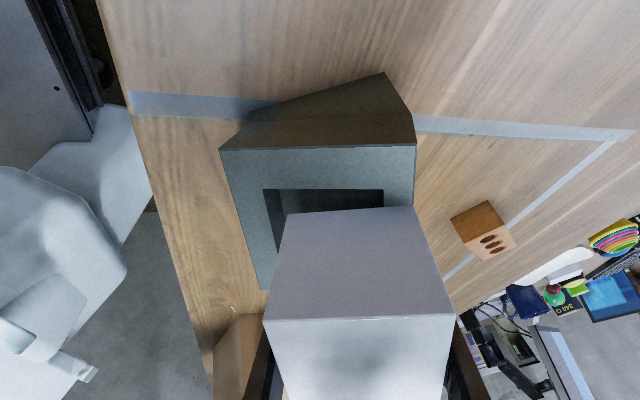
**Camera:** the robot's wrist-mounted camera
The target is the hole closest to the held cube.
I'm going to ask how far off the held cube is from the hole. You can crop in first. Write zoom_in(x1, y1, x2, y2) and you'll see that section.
zoom_in(270, 110, 560, 400)
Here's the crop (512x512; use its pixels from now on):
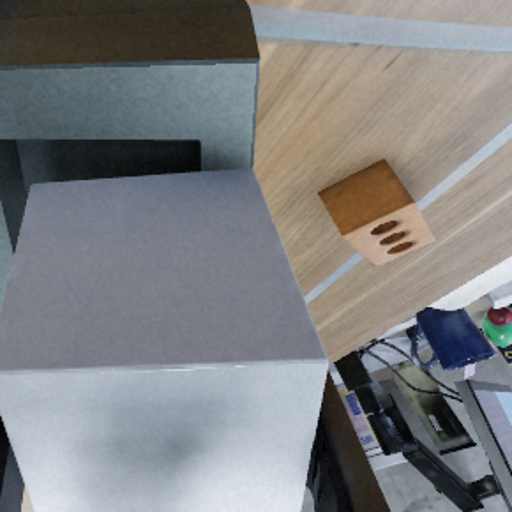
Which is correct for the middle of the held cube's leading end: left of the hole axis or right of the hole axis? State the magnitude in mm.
17.3 mm right
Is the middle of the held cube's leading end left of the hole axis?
no
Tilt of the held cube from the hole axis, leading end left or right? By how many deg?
8° left
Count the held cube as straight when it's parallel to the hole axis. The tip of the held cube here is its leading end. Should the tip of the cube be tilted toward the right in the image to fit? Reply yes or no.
yes
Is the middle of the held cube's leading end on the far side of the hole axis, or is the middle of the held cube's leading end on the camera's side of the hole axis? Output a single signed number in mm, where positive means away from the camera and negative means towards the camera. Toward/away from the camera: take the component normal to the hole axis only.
4.2
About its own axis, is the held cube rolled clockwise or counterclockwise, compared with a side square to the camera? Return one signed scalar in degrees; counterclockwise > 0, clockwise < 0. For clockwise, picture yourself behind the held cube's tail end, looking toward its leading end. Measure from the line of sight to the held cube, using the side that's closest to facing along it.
1
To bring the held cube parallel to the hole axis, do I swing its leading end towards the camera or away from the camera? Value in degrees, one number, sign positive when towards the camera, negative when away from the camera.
1
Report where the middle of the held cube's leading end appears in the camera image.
(146,257)
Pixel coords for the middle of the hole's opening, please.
(99,225)
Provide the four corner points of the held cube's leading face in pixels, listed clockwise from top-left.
(30,182), (253,166), (245,321), (61,329)
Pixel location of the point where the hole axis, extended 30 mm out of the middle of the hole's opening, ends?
(80,291)
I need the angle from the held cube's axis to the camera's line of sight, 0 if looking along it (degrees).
43
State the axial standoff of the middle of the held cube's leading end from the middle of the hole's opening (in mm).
5.5
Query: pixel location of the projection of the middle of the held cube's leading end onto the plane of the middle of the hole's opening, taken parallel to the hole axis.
(148,246)
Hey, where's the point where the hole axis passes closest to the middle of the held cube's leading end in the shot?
(96,236)
